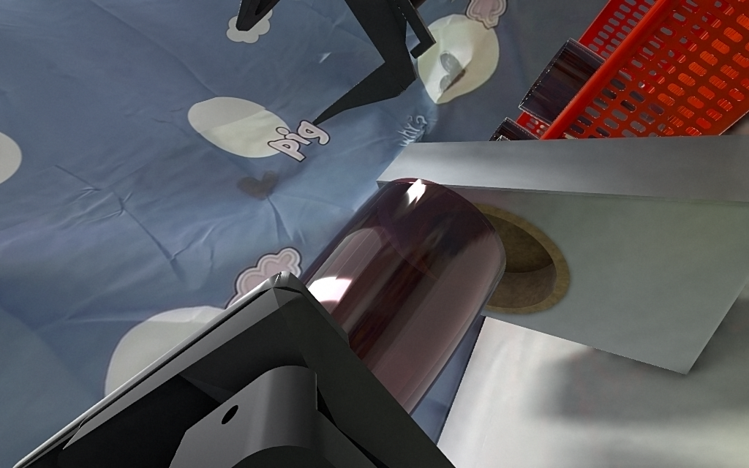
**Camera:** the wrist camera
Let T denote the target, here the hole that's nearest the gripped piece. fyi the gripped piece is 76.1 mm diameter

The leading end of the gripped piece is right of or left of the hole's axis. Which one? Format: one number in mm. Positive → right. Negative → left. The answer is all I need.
-27.9
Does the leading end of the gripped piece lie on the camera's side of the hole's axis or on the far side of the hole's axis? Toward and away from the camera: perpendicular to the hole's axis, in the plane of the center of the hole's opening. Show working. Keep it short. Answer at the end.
Leading end at (432, 239), hole at (479, 263)
Gap along the axis ≈ 13.2 mm
Pushed straight in, it lands at (442, 222)
Its miss has a component of 20.5 px towards the camera
Scale that way ≈ 1.15 px/mm
Offset = 20.5 / 1.15 = 17.8 mm
So: Camera's side
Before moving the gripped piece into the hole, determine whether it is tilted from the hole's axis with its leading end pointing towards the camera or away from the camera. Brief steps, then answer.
If it were straight, the gripped piece would be seen about 52° from end-on
It's seen about 55° from end-on
Its tail end leans 55 - 52 = 3° away from the camera, so its leading end points towards the camera
So: Towards
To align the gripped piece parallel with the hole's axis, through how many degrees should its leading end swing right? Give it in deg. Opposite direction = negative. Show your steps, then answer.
Leading end at (432, 239)
50 mm back along its center line: (377, 312)
If it were straight, that would be at (386, 316)
The difference has a component of 10.7 px left
At about 2.27 px/mm, that's 10.7 / 2.27 = 4.7 mm
Its tail end leans asin(4.7 / 50) = 5° that way, so its leading end points right
So: -5
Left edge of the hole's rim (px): (418, 233)
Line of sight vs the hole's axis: 52°
